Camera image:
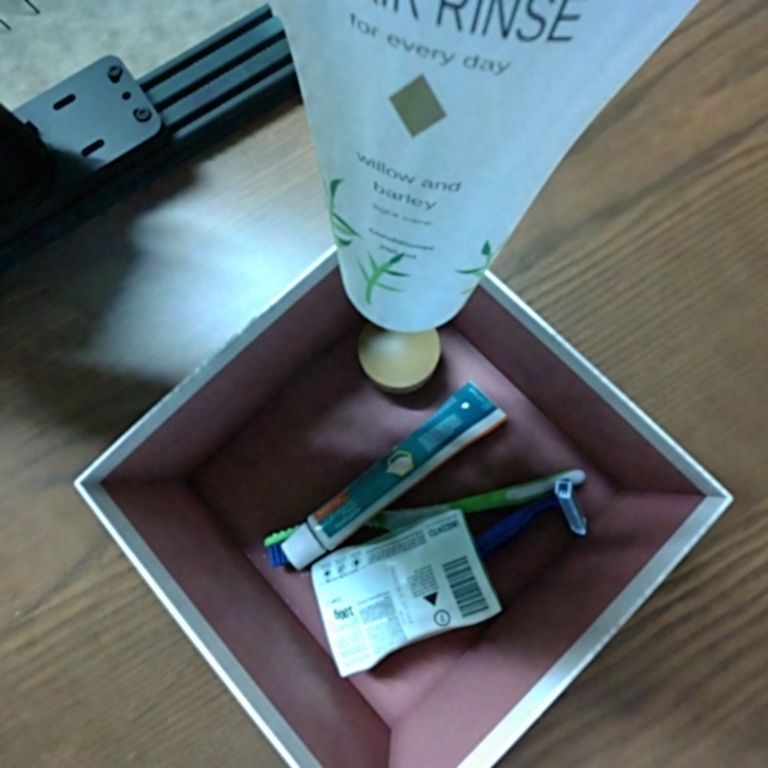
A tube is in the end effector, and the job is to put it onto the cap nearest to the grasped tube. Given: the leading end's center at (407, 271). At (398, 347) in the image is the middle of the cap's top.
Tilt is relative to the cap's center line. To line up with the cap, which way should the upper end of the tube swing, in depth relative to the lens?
Toward the lens
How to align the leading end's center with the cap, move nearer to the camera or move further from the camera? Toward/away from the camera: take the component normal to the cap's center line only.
Nearer
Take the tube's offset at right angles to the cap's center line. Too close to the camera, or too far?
Too far.
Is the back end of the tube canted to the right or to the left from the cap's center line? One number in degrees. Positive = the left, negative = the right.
-4
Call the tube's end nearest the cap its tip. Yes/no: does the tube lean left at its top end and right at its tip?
no
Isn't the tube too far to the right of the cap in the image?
Yes
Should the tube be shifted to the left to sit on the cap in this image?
Yes
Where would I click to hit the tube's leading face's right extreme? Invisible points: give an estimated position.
(472, 270)
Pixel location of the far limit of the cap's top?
(397, 307)
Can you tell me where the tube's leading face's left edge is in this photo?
(342, 271)
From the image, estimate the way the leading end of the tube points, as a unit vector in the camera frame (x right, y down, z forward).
[-0.02, 0.21, 0.98]
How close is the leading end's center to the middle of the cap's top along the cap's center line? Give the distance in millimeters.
94.8 mm
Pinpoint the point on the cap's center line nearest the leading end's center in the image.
(394, 280)
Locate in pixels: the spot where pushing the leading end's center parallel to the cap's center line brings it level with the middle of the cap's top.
(407, 340)
